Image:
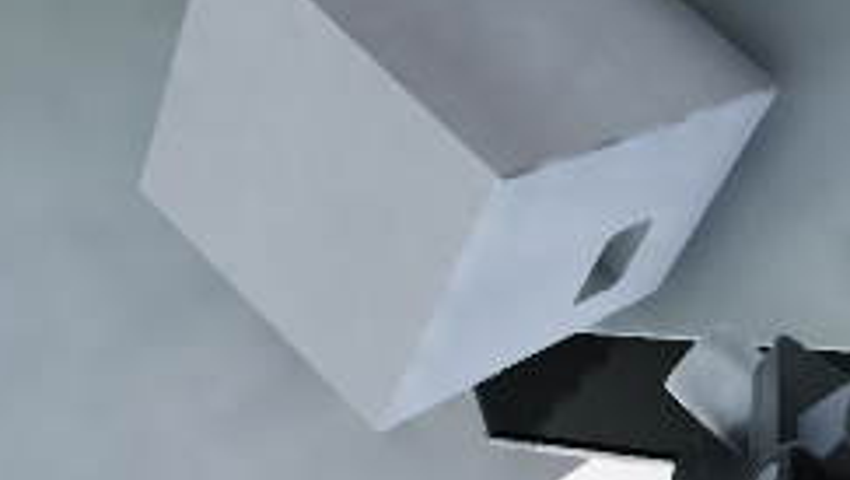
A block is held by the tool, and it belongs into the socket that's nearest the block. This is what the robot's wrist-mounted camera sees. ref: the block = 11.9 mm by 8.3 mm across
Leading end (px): x=694, y=351
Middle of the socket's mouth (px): x=614, y=261
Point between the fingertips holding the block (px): x=788, y=436
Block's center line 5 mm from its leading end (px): x=718, y=374
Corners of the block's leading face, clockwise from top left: x=707, y=325, x=728, y=318, x=681, y=375, x=659, y=385
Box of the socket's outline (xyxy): [569, 214, 658, 308]
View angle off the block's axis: 79°

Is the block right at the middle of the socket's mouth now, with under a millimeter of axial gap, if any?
No
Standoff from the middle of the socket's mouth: 19.2 mm
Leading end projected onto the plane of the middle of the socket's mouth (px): x=603, y=266

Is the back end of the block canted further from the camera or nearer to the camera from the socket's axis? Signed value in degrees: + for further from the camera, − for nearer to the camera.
1

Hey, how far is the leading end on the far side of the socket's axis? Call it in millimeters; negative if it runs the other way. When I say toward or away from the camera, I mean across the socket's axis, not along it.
-2.2

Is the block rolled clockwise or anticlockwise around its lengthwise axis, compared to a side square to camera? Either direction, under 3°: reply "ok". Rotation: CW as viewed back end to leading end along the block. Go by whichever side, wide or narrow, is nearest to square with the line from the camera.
Anticlockwise

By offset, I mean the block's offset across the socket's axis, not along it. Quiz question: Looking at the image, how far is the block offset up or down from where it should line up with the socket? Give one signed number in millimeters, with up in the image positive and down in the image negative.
-1.7 mm

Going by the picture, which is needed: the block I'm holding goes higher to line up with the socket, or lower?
higher

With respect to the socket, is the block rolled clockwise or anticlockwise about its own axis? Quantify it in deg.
Clockwise, 17°

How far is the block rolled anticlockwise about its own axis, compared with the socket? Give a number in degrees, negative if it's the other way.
-17
